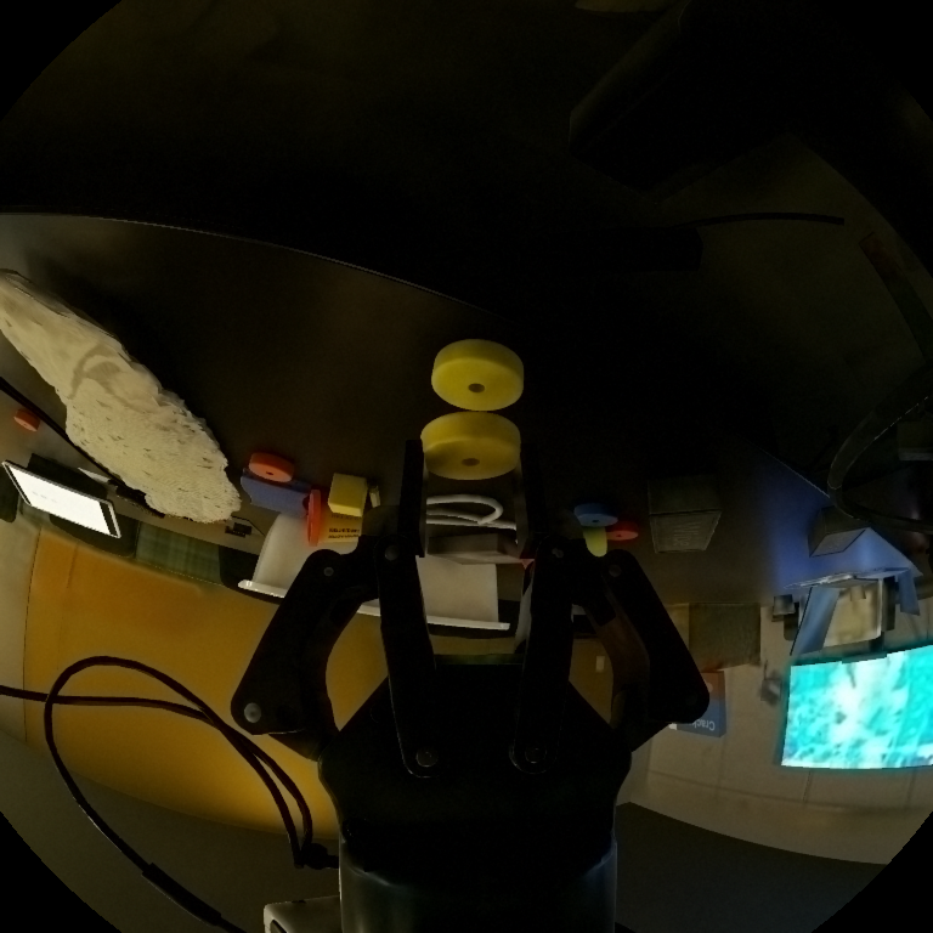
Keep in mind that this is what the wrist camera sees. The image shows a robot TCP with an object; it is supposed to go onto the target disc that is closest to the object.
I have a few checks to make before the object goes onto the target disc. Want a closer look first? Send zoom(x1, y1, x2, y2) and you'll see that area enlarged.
zoom(380, 310, 540, 470)
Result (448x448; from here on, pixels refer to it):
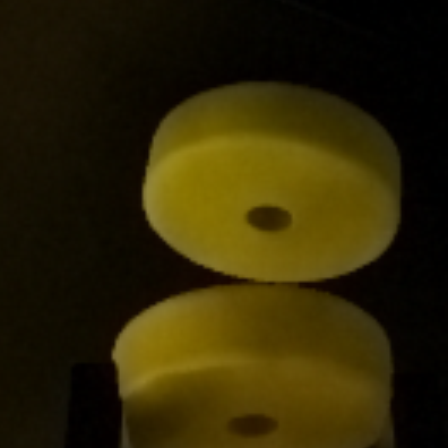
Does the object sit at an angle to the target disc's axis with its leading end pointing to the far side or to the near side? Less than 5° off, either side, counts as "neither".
neither
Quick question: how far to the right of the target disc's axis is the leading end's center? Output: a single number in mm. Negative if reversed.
-0.5
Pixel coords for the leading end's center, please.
[251, 350]
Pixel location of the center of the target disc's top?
[269, 220]
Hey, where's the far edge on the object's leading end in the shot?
[245, 408]
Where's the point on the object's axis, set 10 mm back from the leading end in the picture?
[253, 420]
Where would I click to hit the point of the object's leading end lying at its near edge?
[259, 278]
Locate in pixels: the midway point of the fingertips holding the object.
[250, 399]
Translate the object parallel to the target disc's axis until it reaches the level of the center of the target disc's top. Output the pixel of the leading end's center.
[266, 219]
